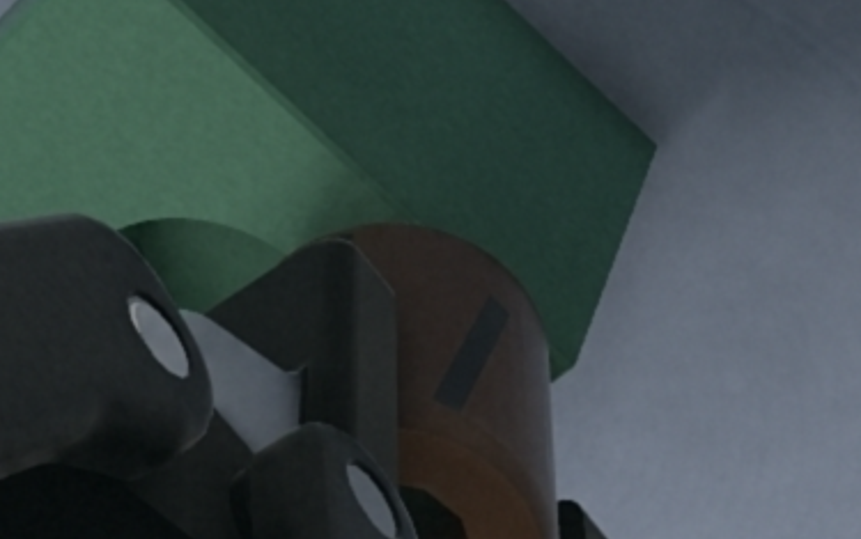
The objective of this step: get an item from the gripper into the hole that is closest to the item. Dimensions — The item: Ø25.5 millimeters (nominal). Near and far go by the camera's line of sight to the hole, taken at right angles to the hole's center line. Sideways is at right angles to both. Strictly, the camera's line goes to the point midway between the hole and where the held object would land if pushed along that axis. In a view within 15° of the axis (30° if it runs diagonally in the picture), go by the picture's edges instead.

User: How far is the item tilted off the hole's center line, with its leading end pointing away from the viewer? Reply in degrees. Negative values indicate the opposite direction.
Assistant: 11.3
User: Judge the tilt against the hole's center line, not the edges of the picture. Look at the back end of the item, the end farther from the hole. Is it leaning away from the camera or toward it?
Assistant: Toward it
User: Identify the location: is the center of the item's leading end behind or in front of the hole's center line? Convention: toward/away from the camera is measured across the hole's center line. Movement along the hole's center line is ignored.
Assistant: in front
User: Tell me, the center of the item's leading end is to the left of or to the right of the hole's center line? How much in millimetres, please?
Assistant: right, 13.6 mm
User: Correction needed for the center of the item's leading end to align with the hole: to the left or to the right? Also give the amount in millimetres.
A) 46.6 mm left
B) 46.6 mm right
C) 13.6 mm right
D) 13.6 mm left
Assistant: D
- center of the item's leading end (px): [392, 350]
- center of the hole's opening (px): [208, 353]
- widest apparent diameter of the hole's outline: 318 px
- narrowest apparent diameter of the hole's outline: 241 px
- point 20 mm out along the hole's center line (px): [126, 493]
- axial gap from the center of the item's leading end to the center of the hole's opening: 5.2 mm
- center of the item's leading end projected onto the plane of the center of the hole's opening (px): [409, 315]
